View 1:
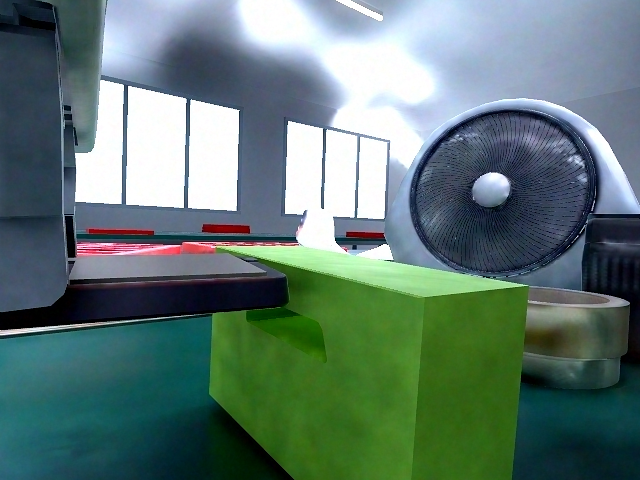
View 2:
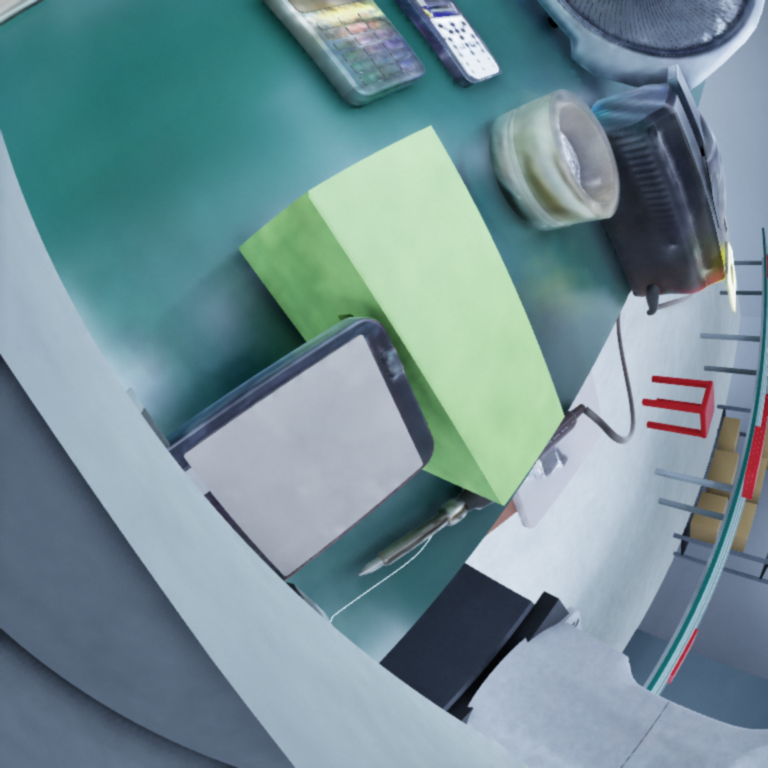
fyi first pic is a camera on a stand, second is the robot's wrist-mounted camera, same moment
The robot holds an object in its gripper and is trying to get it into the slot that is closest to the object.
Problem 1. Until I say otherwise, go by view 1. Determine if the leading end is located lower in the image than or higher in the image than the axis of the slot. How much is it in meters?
higher, 0.016 m
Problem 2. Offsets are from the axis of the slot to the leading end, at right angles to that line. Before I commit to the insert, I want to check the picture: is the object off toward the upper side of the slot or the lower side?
It's off toward the upper side in the picture.
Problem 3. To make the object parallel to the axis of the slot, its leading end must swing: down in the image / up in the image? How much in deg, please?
up, 1 degree
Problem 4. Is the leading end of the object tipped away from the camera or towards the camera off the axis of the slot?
towards
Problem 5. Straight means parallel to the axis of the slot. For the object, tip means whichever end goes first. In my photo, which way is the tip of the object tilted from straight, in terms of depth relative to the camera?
Toward the camera
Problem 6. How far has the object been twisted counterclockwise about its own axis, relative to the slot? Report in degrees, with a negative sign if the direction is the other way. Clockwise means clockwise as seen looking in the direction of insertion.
-1
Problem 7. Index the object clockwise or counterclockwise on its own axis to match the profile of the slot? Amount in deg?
counterclockwise, 1 degree
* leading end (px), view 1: [267, 276]
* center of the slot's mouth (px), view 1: [281, 323]
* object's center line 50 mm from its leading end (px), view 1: [102, 283]
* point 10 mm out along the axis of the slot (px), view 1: [255, 326]
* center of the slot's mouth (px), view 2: [390, 380]
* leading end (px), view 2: [406, 389]
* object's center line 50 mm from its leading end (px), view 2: [257, 501]
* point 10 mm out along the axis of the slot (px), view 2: [369, 402]
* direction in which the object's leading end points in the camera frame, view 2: [0.74, -0.54, 0.39]
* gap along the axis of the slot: 0.004 m
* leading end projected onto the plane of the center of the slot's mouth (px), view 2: [416, 378]
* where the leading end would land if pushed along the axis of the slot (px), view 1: [278, 275]
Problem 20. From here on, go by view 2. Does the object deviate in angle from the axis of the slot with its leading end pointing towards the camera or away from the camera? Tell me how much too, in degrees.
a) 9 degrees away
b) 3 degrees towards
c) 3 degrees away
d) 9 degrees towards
c
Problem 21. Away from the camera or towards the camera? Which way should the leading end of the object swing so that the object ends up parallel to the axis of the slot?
towards
